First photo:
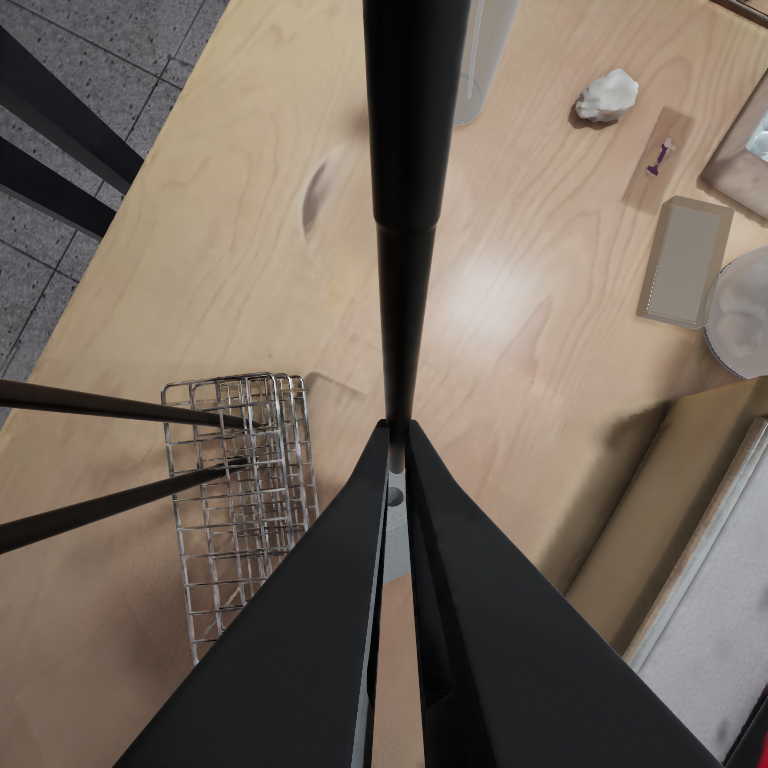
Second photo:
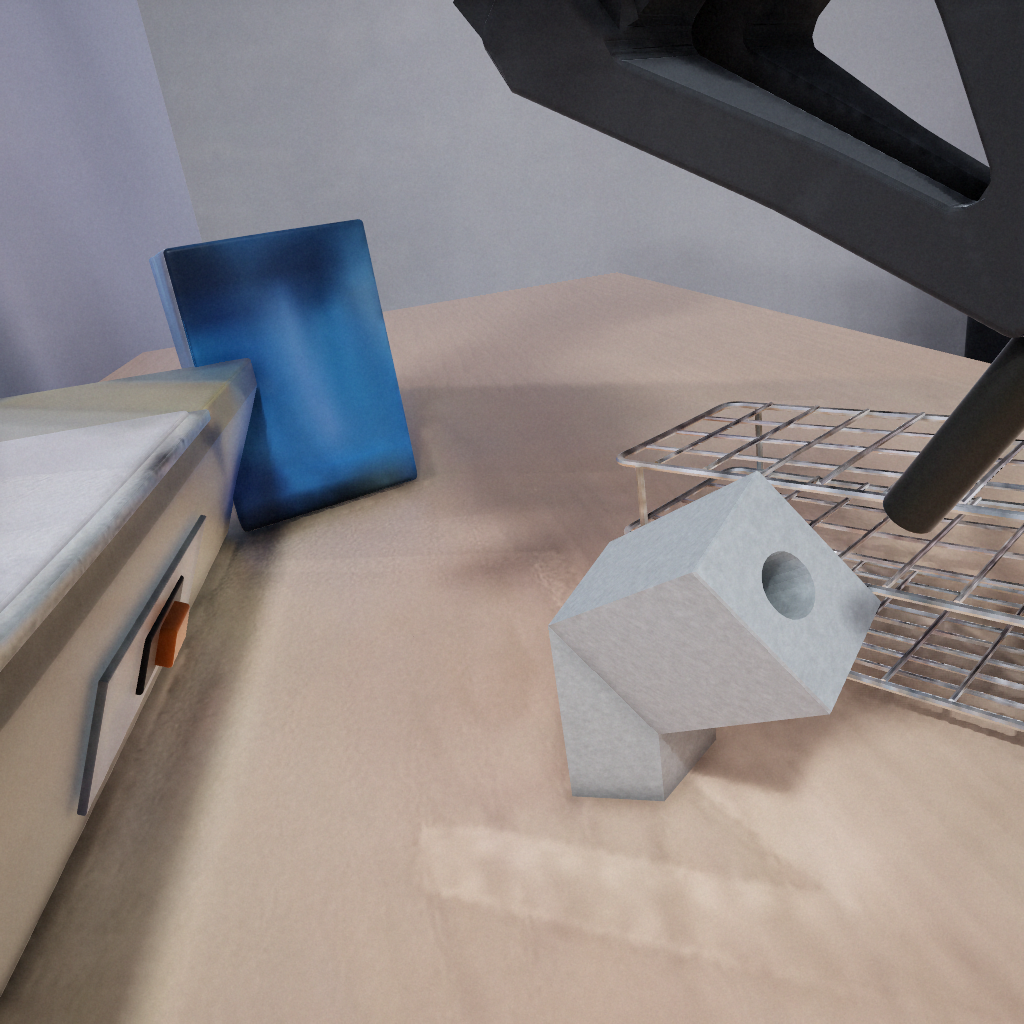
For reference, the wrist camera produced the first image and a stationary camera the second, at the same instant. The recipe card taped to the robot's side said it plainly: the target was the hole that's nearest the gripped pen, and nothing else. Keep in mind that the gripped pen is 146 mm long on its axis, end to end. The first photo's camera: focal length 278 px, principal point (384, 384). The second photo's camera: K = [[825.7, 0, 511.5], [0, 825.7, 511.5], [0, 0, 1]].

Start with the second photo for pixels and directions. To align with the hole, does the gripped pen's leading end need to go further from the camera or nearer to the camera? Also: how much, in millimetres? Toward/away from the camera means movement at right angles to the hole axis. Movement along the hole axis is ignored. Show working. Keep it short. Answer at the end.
The second photo: leading end at (906, 515), hole at (788, 585)
The first photo: leading end at (396, 465), hole at (392, 496)
Let g be the gap along the axis, d the offset away from the second photo's camera, and s the offset downward in the second photo
s ≈ -4.5 mm
In the second photo it looks 18.1 mm out along the axis: 0.73 g + 0.68 d + 0.01 s = 18.1
In the first photo it looks 1.8 mm across the axis (right is positive): -0.99 d + 0.15 s = 1.8
Solving: g = 27.2 mm, d = -2.5 mm
So: 2.5 mm further
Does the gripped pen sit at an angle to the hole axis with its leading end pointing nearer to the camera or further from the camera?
Further
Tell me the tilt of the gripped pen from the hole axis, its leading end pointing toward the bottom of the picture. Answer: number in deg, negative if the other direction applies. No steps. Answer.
26
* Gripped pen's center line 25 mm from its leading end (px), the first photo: (397, 445)
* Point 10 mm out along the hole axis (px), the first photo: (392, 482)
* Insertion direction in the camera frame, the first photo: [0.01, 0.86, 0.51]
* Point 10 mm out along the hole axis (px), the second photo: (835, 571)
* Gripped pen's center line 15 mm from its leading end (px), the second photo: (971, 437)
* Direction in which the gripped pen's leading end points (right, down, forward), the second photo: [-0.21, 0.67, 0.71]
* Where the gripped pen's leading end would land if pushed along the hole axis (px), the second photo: (769, 562)
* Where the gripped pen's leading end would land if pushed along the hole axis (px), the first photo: (395, 504)
